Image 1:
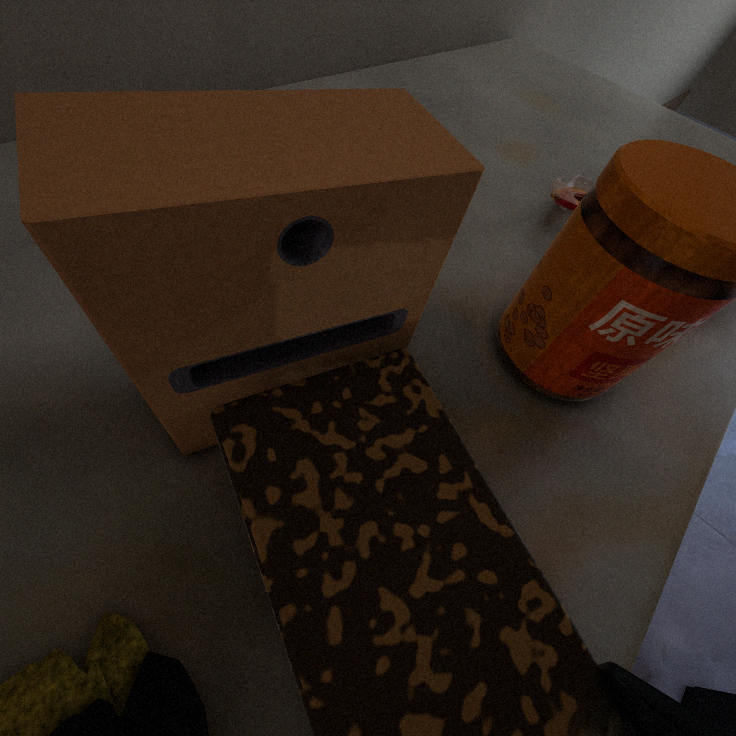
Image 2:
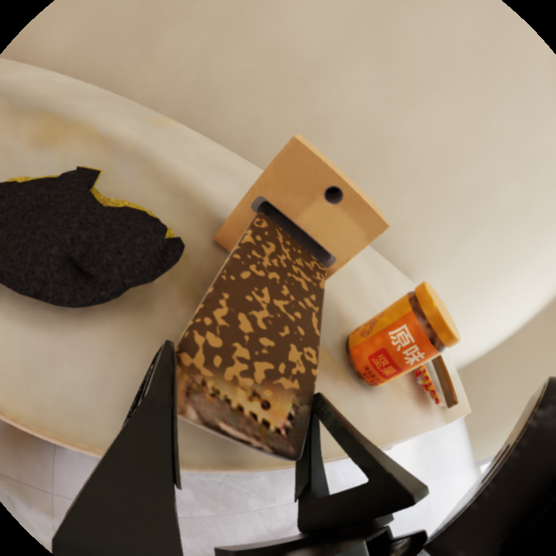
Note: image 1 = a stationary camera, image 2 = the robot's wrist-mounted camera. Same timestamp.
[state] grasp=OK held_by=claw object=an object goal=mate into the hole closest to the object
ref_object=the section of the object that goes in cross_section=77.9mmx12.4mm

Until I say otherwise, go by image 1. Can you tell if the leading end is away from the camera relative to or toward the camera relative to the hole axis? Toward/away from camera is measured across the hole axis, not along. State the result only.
Away
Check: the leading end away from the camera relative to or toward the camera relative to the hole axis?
Away
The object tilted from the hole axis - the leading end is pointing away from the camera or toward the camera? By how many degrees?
Toward, 5°
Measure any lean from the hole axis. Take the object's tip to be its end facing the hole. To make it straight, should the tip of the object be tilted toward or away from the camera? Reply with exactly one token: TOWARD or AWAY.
AWAY
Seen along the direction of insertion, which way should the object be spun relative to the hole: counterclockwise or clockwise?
It should be spun counterclockwise.
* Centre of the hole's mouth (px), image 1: (302, 348)
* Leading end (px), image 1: (317, 377)
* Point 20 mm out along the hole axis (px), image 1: (322, 391)
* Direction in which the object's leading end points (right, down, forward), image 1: [-0.44, -0.82, 0.36]
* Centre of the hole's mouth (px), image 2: (295, 233)
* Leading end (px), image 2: (291, 243)
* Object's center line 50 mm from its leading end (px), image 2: (280, 281)
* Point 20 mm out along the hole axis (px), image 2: (292, 244)
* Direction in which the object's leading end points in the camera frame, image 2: [0.20, -0.63, 0.75]
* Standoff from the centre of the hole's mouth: 11.9 mm
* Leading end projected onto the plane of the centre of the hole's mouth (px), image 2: (293, 237)
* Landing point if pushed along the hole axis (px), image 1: (305, 353)
